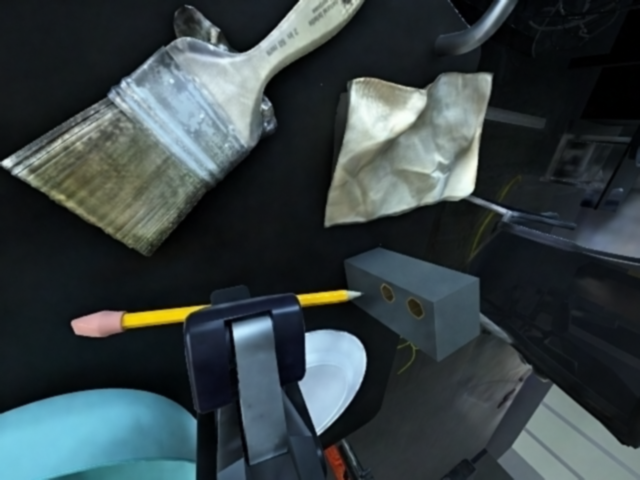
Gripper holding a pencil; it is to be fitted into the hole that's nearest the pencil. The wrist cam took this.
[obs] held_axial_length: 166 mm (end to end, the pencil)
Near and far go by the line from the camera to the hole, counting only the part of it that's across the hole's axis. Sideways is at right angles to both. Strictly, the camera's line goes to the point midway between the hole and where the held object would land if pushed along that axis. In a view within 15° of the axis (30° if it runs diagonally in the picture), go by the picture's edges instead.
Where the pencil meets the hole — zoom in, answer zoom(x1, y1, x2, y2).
zoom(310, 230, 420, 340)
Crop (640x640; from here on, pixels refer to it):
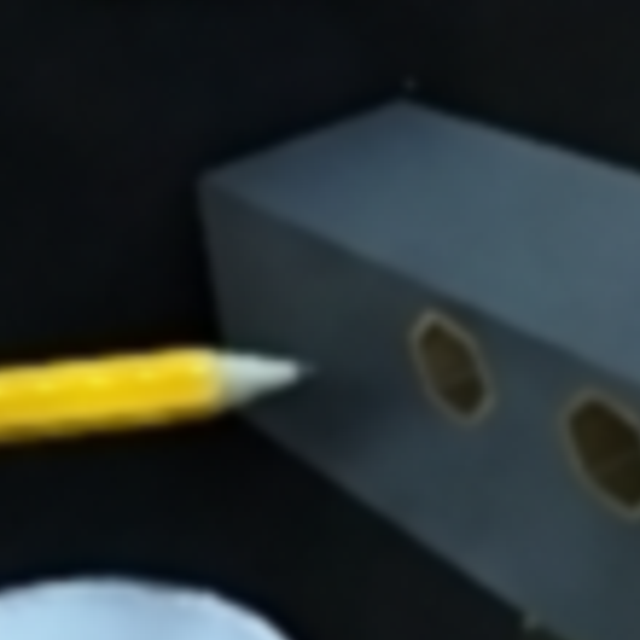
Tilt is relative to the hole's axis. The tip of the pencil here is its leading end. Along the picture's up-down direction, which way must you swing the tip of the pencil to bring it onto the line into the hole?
Upward
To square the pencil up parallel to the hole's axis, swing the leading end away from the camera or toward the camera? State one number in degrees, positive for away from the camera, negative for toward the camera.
2
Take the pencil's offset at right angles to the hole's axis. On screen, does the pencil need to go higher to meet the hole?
No
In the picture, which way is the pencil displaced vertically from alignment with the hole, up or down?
Up
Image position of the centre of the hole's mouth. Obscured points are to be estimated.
(450, 368)
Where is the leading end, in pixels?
(314, 369)
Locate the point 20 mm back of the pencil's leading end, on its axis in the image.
(157, 388)
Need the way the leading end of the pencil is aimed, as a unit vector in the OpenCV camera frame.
[0.96, -0.05, 0.27]
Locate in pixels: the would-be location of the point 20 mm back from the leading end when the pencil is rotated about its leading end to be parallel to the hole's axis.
(173, 433)
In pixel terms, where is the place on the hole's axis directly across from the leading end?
(334, 423)
